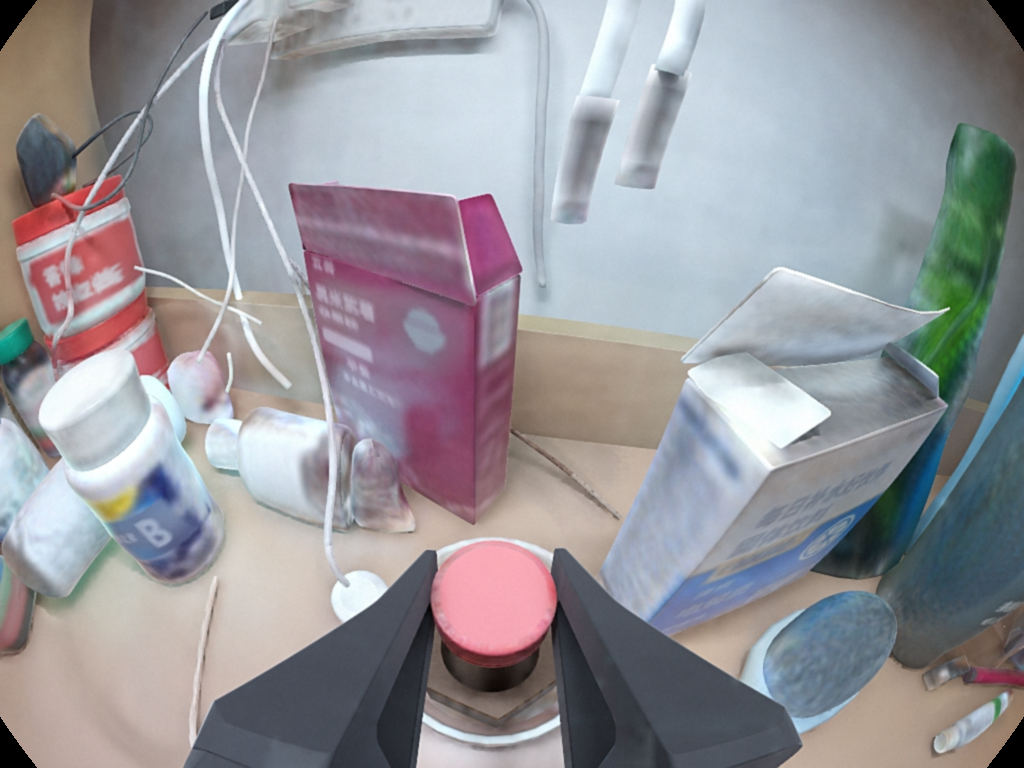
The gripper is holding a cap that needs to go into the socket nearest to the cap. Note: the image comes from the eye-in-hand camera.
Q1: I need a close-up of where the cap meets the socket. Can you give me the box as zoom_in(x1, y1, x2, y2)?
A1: zoom_in(350, 480, 600, 730)
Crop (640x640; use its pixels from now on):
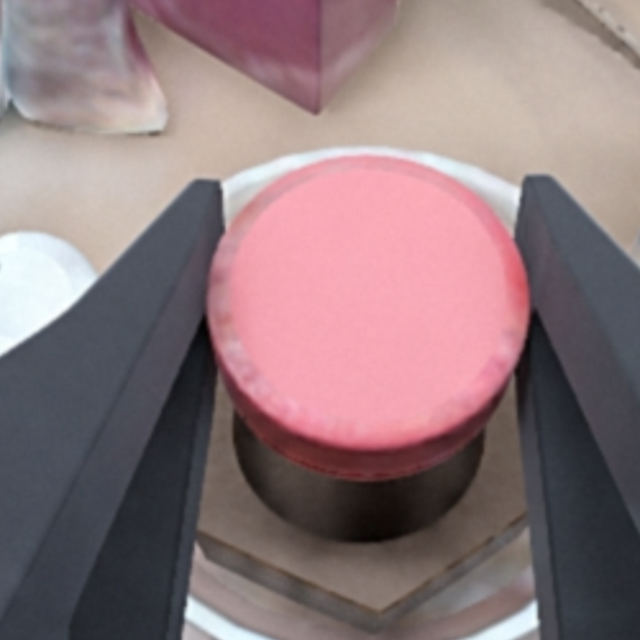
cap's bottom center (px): (365, 341)
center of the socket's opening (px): (359, 426)
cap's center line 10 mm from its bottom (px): (367, 314)
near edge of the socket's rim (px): (350, 543)
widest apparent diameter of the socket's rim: 253 px
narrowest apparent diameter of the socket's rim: 225 px
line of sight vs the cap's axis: 16.2°
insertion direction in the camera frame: [-0.06, 0.80, 0.60]
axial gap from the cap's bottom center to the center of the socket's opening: 38.0 mm
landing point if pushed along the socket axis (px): (358, 437)
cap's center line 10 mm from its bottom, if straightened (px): (367, 306)
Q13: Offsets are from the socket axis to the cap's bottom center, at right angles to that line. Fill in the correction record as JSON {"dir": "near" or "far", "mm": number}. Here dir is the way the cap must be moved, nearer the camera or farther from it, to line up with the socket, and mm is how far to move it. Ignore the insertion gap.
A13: {"dir": "far", "mm": 1.6}
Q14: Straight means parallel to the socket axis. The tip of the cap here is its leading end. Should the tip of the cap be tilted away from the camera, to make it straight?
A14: No
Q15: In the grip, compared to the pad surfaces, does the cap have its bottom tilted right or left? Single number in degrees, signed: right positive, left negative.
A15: 0.1
